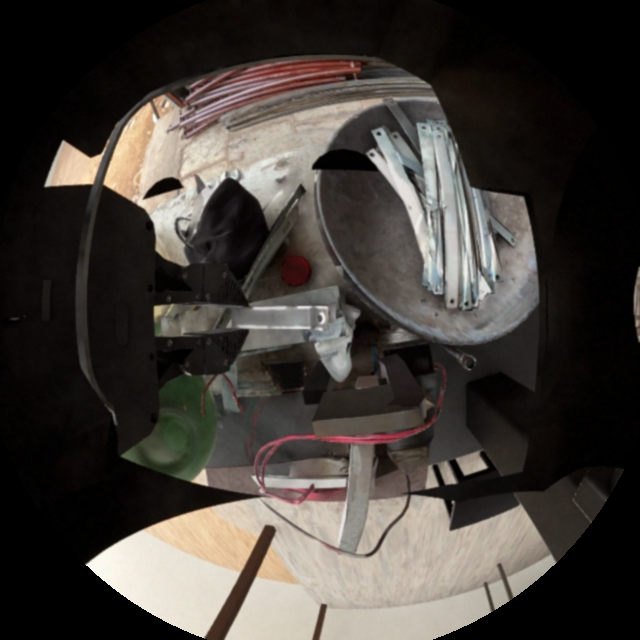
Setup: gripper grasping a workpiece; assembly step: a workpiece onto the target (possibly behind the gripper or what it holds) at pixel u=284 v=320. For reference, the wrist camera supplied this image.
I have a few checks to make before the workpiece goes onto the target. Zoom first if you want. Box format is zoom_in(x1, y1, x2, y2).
zoom_in(190, 180, 430, 420)
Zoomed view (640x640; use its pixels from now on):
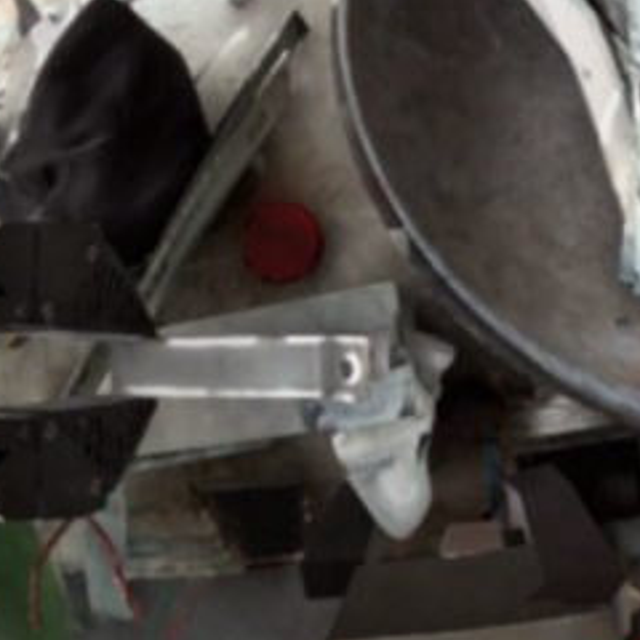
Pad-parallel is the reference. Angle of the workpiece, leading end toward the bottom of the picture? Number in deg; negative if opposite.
-4.1
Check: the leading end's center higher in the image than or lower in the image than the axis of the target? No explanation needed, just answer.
higher
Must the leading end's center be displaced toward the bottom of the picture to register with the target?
yes
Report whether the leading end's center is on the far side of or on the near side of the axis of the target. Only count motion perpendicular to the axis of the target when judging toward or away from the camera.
near side
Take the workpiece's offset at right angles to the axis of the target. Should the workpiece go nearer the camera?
No
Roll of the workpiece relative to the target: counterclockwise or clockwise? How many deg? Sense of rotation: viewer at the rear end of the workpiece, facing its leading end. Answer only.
clockwise, 9.5°
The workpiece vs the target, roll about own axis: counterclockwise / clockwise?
clockwise
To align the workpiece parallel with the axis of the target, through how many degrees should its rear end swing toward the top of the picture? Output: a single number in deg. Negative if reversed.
2.4
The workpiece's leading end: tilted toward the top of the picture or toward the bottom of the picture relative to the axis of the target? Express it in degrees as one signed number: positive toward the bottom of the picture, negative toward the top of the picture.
-2.4
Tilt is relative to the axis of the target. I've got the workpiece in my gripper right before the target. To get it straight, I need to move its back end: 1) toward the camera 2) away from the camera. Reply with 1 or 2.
2
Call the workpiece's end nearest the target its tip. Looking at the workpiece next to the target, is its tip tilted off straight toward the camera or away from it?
Its tip is tilted off away from the camera.
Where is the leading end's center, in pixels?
(269, 355)
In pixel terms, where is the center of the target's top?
(252, 375)
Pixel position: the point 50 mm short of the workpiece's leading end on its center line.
(245, 366)
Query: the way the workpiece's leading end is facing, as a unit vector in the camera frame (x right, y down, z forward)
[0.03, -0.09, 1.00]
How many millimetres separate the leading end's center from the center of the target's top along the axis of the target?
Hard to tell from this far: roughly 0 to 24 mm. A closer look would settle it.
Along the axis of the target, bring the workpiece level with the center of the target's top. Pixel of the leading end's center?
(275, 354)
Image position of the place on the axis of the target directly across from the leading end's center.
(245, 377)
